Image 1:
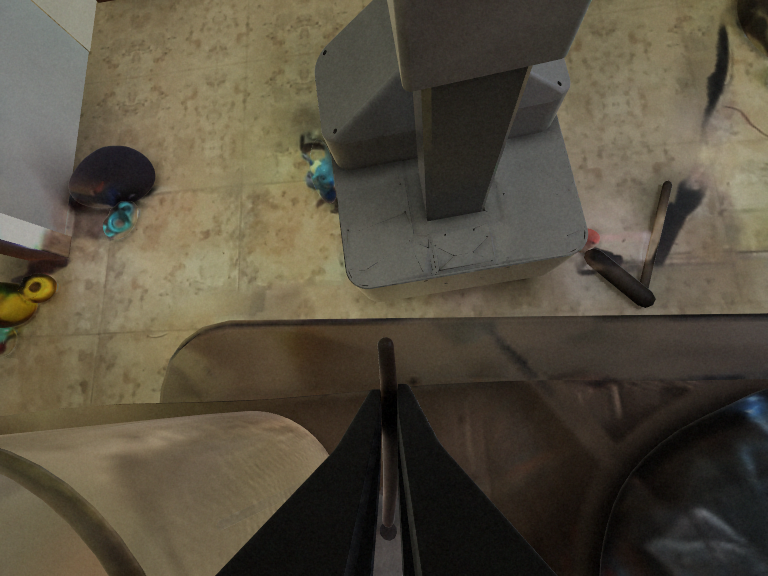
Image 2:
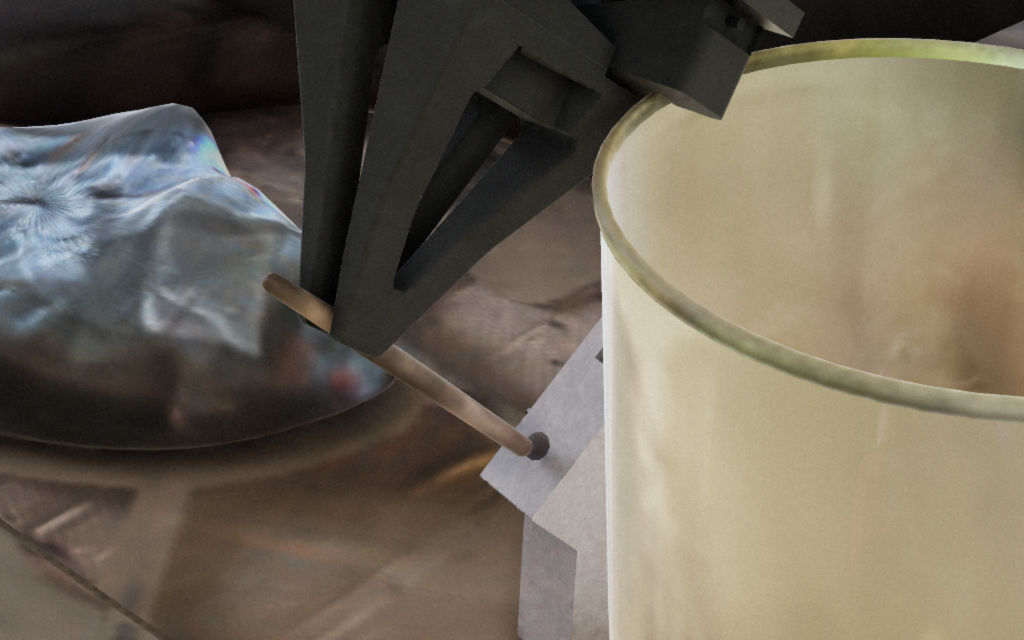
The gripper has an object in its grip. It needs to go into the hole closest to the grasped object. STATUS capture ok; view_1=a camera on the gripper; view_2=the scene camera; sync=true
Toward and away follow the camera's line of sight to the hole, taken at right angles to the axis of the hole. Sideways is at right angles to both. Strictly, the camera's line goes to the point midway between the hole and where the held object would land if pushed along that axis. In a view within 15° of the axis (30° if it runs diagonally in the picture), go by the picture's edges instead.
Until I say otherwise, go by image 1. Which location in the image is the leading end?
(388, 523)

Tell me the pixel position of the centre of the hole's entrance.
(388, 530)

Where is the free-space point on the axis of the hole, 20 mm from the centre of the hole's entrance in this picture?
(387, 508)

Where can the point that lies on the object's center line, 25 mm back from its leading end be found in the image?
(387, 492)

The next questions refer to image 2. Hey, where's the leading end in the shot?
(527, 449)

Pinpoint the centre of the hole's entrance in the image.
(536, 446)

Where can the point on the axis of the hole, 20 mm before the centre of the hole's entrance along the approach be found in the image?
(493, 415)

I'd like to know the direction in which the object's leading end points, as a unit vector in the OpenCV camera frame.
[0.52, 0.37, 0.77]

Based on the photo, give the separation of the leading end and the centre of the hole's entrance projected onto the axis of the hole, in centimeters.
0.25 cm

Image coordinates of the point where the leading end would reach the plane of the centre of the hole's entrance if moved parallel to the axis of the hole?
(532, 453)

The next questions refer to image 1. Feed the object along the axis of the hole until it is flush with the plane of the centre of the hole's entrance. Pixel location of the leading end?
(388, 525)

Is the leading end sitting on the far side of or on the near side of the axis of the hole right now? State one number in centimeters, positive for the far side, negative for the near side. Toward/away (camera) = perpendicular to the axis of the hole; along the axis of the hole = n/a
0.19

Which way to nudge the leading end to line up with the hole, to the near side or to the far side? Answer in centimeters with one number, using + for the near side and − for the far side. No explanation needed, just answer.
0.19

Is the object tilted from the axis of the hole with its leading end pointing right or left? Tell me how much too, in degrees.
left, 1 deg

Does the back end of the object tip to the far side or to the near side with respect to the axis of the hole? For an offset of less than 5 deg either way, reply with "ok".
ok

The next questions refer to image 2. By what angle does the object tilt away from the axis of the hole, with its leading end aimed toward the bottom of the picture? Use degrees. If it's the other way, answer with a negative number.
-1
